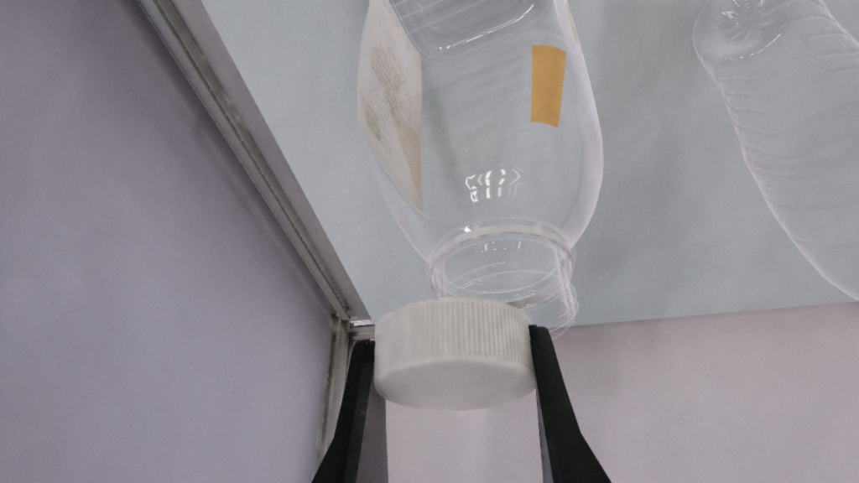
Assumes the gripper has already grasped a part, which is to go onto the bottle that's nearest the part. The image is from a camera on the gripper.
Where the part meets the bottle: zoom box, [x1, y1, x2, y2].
[280, 33, 730, 483]
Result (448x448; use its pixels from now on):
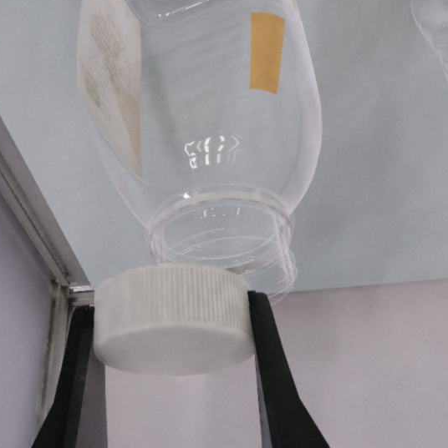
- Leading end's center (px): [172, 298]
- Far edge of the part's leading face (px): [178, 325]
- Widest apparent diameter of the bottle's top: 135 px
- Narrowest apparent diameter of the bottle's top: 63 px
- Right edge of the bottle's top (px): [294, 284]
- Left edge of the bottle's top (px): [158, 293]
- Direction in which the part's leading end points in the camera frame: [-0.01, -0.83, 0.56]
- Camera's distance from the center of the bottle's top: 14.0 cm
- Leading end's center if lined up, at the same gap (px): [226, 296]
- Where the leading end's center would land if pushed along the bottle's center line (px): [172, 290]
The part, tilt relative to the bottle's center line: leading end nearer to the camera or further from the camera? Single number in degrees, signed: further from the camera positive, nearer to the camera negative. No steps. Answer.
-3
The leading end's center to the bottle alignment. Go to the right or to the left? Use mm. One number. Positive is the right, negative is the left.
+14.8
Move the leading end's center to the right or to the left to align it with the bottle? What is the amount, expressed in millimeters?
Right, 14.8 mm
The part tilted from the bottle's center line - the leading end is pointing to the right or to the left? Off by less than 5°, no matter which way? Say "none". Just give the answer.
none
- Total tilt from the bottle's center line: 3°
